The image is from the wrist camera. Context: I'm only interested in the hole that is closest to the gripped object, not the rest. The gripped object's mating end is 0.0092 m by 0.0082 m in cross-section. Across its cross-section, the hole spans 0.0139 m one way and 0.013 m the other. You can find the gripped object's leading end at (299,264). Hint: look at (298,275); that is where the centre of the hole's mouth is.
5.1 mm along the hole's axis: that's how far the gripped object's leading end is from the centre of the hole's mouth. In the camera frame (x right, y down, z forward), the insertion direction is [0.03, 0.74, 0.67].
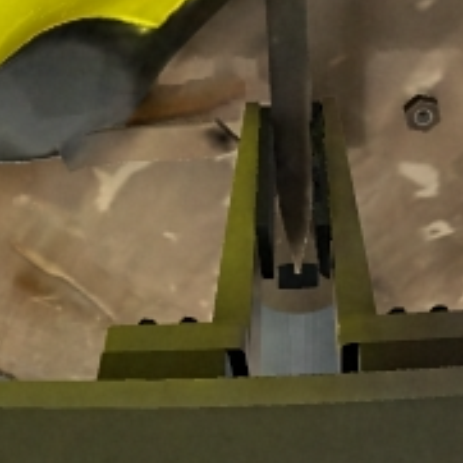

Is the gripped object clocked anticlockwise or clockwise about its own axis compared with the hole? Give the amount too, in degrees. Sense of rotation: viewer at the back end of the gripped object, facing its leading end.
Unclear from this view: somewhere between 33.0 degrees clockwise and 1.0 degrees clockwise. A closer look or another angle would help.
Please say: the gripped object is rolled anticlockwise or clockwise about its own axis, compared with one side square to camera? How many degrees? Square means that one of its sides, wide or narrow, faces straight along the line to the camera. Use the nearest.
Can't tell exactly from this view: probably between 35.0 degrees clockwise and 3.0 degrees clockwise. A closer look or another angle would help.
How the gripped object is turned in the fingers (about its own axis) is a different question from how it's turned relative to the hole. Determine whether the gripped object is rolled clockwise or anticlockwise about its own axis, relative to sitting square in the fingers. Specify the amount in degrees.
Unclear from this view: somewhere between 16.0 degrees clockwise and 16.0 degrees anticlockwise. I'd look again from closer, or from another side.
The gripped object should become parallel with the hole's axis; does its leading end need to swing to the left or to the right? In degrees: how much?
0.9 degrees left
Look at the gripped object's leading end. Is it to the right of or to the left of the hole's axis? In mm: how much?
1 mm right
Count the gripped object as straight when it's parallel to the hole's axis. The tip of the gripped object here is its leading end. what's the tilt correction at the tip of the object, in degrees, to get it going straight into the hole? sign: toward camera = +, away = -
+2.6°
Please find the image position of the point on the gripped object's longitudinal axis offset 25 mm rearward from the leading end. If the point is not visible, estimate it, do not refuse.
(296,207)
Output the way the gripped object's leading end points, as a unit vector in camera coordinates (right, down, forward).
[0.04, 0.71, 0.70]
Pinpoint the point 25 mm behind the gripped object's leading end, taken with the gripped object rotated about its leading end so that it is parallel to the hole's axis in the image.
(298,204)
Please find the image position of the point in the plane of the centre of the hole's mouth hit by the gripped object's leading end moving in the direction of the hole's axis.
(300,275)
